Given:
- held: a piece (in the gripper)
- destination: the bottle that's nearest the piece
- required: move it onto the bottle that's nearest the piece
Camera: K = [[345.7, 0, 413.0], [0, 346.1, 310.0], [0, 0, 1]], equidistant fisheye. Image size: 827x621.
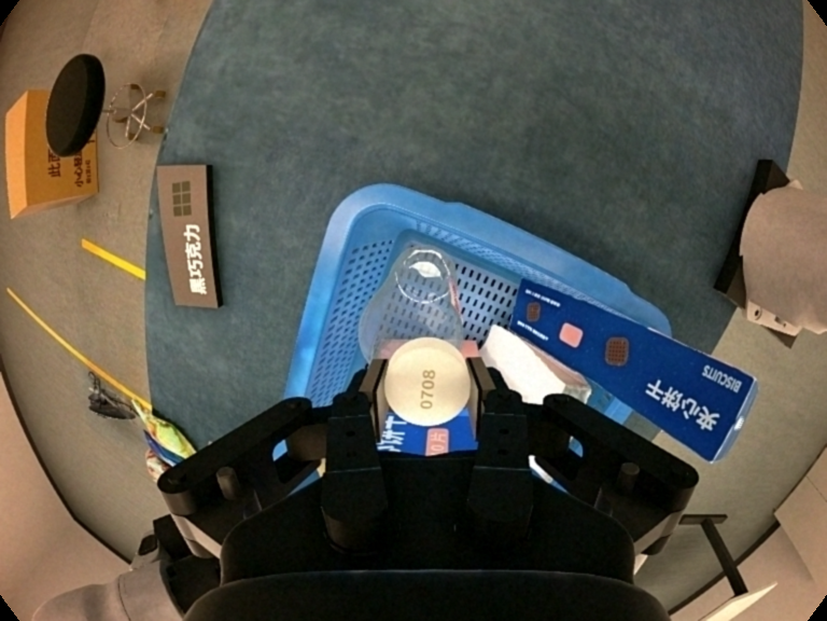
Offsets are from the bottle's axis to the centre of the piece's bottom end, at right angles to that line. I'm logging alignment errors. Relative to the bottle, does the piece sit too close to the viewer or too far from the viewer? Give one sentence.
It sits too close to the viewer.
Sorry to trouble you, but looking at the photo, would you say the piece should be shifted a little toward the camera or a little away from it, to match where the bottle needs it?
away
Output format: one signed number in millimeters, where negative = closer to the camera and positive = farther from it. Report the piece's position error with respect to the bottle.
-2.0
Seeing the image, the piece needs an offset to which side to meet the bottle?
The left
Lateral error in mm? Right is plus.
11.7 mm
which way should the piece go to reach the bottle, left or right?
left
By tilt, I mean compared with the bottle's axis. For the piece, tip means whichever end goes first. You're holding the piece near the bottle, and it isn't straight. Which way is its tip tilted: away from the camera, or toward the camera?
away
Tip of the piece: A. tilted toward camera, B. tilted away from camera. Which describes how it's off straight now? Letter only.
B
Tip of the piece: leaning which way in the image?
Left
